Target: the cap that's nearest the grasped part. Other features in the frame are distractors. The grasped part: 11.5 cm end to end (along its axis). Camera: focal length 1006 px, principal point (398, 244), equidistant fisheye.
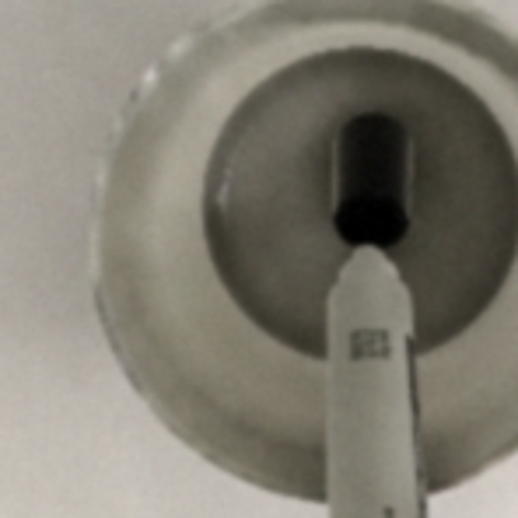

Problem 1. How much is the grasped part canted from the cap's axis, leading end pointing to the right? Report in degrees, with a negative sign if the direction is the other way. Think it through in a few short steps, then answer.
Leading end at (369, 239)
50 mm back along its center line: (376, 416)
If it were straight, that would be at (361, 411)
The difference has a component of 15.6 px to the right
At about 5.57 px/mm, that's 15.6 / 5.57 = 2.8 mm
Its tail end leans asin(2.8 / 50) = 3° that way, so its leading end points to the left
Answer: -3
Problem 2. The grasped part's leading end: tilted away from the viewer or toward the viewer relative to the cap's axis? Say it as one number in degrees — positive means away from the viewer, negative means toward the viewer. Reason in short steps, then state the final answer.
Leading end at (369, 239)
50 mm back along its center line: (376, 416)
If it were straight, that would be at (361, 411)
The difference has a component of 4.0 px away from the viewer
At about 3.71 px/mm, that's 4.0 / 3.71 = 1.1 mm
Its tail end leans asin(1.1 / 50) = 1° that way, so its leading end points toward the viewer
Answer: -1
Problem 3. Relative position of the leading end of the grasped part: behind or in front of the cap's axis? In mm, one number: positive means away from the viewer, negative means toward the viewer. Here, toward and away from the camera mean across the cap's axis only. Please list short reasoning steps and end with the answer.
Leading end at (369, 239), cap at (371, 222)
Gap along the axis ≈ 6.4 mm
Pushed straight in, it lands at (370, 221)
Its miss has a component of 1.0 px toward the viewer
Scale that way ≈ 3.6 px/mm
Offset = 1.0 / 3.6 = 0.3 mm
Answer: -0.3
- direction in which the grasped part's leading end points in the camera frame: [-0.05, -0.64, 0.77]
